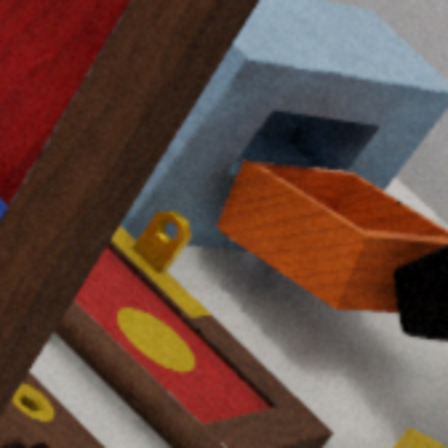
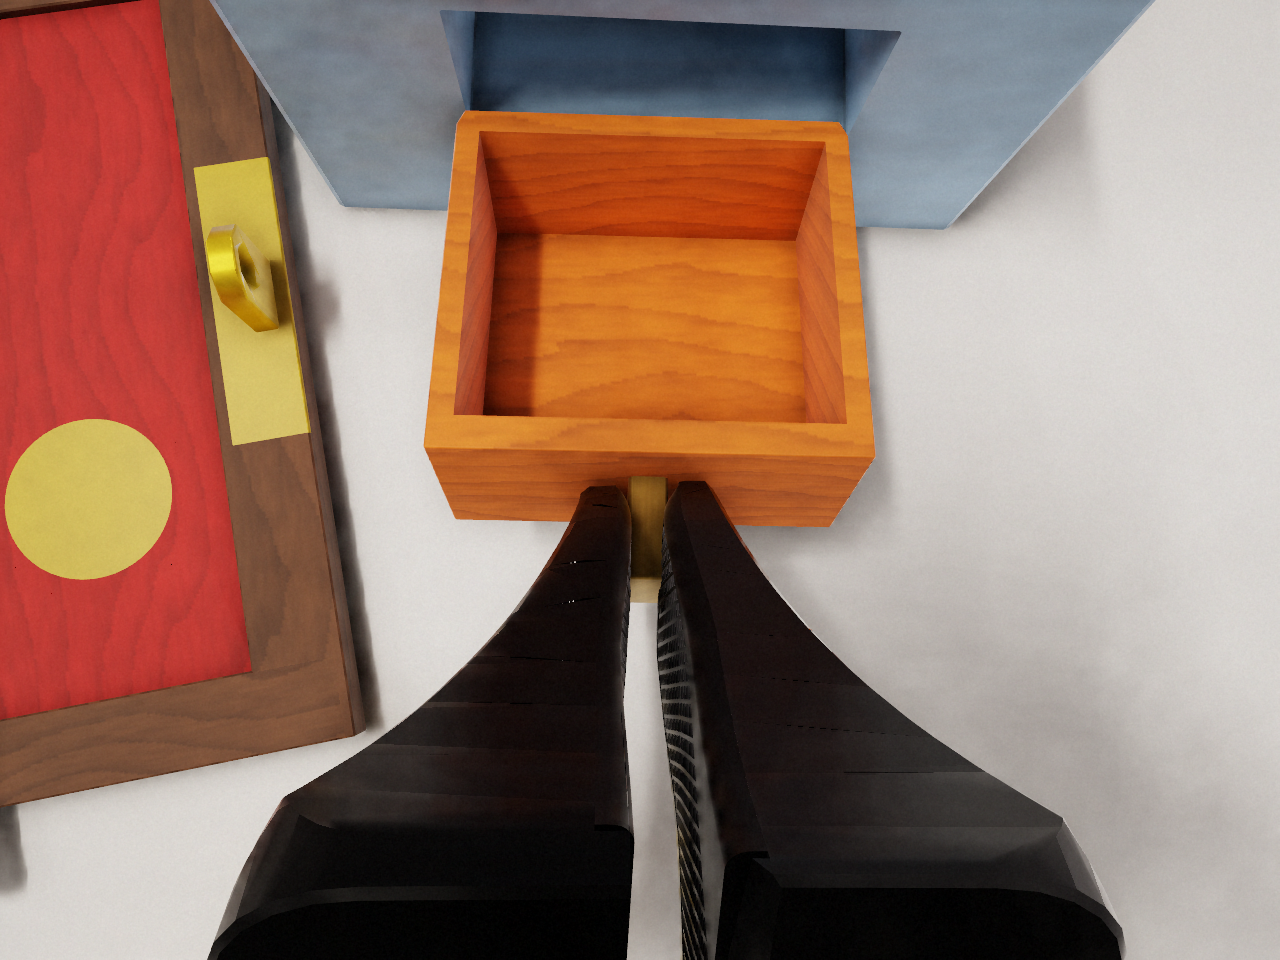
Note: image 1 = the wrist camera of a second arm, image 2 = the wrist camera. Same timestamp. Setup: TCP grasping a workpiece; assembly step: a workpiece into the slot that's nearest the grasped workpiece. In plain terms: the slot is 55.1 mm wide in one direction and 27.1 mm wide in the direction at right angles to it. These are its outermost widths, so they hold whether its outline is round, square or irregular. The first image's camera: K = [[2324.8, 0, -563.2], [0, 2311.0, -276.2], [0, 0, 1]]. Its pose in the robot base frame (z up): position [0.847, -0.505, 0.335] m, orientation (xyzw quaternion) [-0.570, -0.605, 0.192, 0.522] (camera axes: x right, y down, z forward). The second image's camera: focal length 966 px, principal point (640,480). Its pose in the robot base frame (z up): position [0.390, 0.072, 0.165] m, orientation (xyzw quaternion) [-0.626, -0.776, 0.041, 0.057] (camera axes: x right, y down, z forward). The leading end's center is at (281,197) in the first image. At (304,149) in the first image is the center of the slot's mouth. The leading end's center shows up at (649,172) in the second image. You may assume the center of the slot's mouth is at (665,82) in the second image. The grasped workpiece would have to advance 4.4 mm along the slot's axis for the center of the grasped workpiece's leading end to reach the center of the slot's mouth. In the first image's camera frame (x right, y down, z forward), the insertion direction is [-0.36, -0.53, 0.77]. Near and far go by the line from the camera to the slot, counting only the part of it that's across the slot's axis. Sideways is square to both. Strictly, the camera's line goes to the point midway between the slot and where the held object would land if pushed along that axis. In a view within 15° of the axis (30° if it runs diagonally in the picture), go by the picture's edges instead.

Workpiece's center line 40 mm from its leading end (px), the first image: (377,259)
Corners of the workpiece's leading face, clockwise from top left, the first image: (242,158), (346,170), (319,235), (214,226)
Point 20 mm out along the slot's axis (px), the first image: (344,191)
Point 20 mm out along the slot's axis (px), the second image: (662,226)
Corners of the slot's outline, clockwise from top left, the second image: (438,9), (902,31), (845,140), (469,124)
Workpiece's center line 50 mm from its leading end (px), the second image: (646,483)
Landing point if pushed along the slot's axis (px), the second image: (650,145)
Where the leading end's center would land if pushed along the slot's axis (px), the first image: (273,188)

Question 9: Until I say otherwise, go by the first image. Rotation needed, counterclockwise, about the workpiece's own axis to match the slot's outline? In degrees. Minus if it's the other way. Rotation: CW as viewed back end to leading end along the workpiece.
-0.8

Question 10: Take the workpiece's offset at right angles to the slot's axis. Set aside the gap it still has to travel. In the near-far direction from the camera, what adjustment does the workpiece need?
Move it nearer the camera.

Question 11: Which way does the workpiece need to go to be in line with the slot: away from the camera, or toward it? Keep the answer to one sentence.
It needs to go toward the camera.

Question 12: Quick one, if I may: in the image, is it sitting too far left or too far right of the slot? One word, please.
left

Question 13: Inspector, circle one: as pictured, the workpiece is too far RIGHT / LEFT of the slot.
Left

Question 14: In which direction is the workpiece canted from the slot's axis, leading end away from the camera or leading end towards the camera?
Away

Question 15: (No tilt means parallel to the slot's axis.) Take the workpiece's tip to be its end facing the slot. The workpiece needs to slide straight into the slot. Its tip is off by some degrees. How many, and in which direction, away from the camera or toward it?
5.8 degrees, away from the camera.

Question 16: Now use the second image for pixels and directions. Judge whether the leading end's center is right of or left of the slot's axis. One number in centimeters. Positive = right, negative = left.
-0.19

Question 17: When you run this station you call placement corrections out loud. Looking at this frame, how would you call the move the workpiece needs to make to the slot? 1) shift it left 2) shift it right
2

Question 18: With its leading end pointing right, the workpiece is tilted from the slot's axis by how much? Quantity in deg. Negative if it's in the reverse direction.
-0.7

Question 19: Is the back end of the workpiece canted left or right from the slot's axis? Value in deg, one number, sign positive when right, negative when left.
+0.7

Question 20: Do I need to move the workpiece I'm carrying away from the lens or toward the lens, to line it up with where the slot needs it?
I need to move it toward the lens.
